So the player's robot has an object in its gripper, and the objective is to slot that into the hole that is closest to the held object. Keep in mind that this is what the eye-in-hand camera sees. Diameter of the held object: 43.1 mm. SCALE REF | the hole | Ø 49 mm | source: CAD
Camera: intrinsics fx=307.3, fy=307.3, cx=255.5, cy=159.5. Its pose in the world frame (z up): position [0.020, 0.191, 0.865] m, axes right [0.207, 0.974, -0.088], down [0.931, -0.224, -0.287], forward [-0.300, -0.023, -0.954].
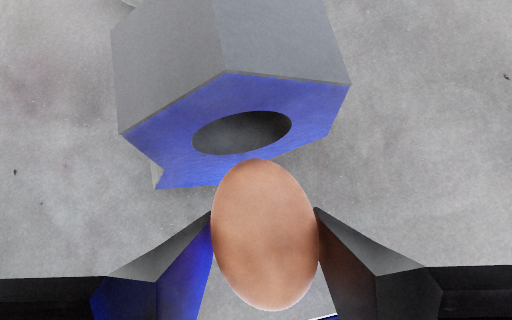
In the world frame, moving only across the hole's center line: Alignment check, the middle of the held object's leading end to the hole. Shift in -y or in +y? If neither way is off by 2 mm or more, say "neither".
neither
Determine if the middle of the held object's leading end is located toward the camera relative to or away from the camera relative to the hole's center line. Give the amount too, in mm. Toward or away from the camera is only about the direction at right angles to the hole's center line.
7.4 mm toward
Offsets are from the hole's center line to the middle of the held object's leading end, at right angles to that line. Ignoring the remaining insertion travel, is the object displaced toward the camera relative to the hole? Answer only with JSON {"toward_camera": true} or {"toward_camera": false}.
{"toward_camera": true}
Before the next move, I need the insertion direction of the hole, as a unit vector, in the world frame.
[-1.00, 0.00, 0.00]
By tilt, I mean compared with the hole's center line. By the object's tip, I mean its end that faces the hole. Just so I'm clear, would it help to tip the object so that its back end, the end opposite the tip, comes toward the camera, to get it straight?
No
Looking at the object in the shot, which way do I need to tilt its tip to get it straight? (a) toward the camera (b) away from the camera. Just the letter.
a
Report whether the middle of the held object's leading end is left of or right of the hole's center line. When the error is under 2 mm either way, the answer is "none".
none
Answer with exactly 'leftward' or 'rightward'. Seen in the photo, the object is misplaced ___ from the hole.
rightward
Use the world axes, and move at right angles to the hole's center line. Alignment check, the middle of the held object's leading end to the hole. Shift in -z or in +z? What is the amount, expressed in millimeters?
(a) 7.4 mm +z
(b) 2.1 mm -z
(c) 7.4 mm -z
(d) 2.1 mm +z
c
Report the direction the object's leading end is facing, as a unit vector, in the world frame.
[-1.00, 0.00, -0.04]
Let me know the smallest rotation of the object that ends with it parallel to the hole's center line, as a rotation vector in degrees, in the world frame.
[0, 2, 0]
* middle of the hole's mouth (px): (242, 135)
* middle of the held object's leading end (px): (249, 160)
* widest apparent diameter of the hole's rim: 102 px
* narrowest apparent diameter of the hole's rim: 40 px
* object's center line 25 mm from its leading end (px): (260, 216)
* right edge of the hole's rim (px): (291, 125)
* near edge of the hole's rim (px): (237, 113)
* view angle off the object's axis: 70 degrees
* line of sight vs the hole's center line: 68 degrees
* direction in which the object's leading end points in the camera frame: [-0.20, -0.92, 0.34]
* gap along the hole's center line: 15.5 mm
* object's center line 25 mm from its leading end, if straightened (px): (261, 216)
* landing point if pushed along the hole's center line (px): (242, 129)
